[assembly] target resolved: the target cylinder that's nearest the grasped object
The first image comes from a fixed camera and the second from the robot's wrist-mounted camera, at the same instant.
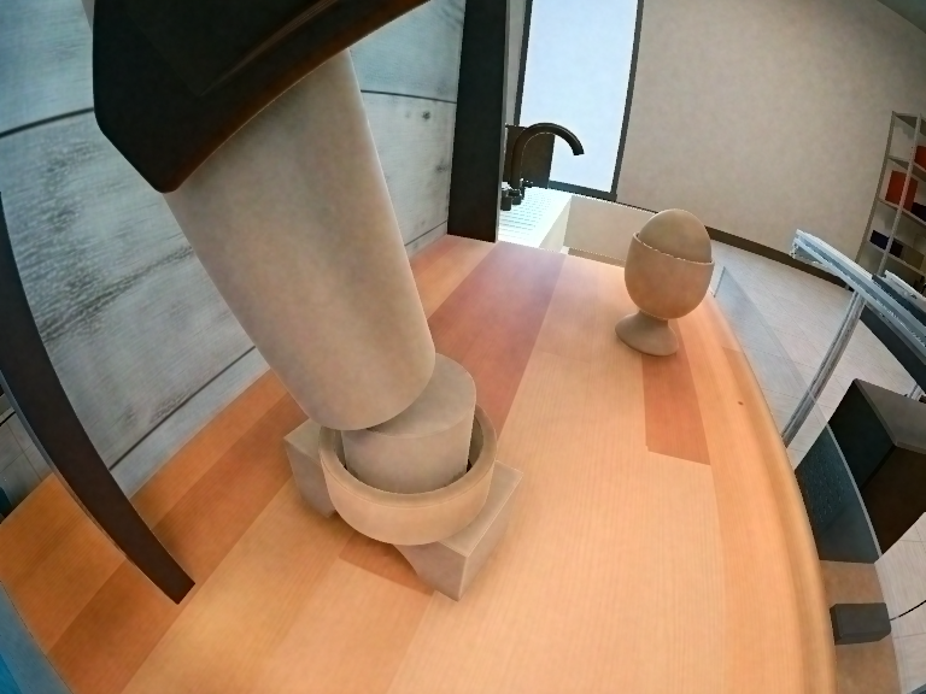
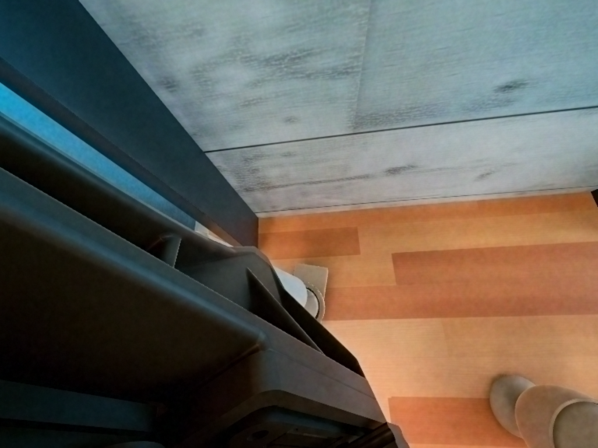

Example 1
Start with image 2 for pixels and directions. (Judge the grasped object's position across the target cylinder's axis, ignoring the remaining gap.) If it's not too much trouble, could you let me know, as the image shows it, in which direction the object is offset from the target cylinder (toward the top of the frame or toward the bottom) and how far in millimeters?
Toward the top of the frame, 6.9 mm

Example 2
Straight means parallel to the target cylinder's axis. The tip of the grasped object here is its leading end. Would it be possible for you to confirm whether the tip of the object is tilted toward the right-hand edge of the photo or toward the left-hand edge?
It is tilted toward the right-hand edge.

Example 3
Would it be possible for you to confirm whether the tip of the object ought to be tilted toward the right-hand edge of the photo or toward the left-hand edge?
It ought to be tilted toward the left-hand edge.

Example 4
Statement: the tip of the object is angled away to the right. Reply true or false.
true

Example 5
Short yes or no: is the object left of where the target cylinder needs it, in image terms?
Yes

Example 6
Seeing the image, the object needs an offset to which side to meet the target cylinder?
The right

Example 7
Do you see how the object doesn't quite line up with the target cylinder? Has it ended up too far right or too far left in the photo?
It's ended up too far left.

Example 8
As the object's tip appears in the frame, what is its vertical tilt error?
Tip tilted down

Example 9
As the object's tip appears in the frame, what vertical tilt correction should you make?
Tip tilted up
